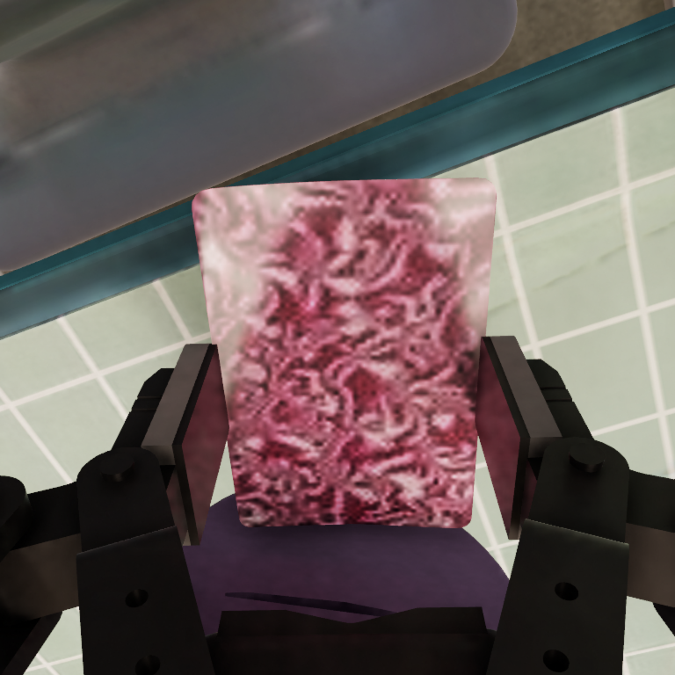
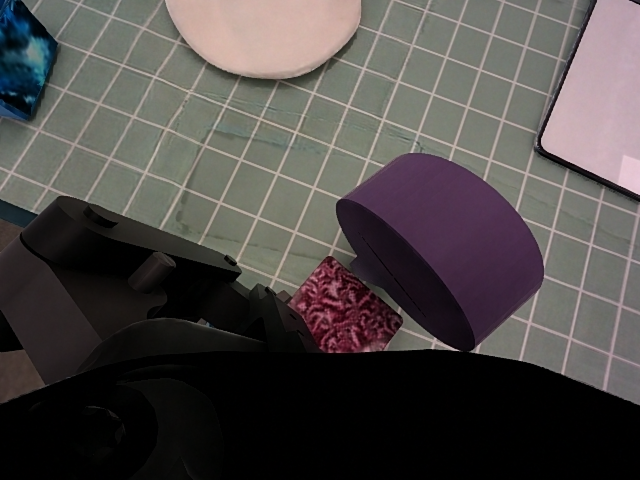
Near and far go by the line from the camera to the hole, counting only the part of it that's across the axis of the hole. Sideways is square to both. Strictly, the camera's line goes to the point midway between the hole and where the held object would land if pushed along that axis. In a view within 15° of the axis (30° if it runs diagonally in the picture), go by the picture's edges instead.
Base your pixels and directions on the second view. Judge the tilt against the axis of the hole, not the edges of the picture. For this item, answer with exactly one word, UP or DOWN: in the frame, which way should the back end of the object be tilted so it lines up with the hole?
UP

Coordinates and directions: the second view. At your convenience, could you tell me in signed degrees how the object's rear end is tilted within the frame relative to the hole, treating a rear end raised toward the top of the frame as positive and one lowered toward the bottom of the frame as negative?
-11°

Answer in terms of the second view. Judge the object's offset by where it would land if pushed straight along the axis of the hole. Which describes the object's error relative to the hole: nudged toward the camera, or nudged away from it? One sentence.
It's nudged away from the camera.

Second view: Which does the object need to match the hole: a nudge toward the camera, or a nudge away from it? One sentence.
It needs a nudge toward the camera.

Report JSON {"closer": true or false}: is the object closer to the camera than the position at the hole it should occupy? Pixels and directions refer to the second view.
{"closer": false}

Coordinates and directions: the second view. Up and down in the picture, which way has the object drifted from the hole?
Up
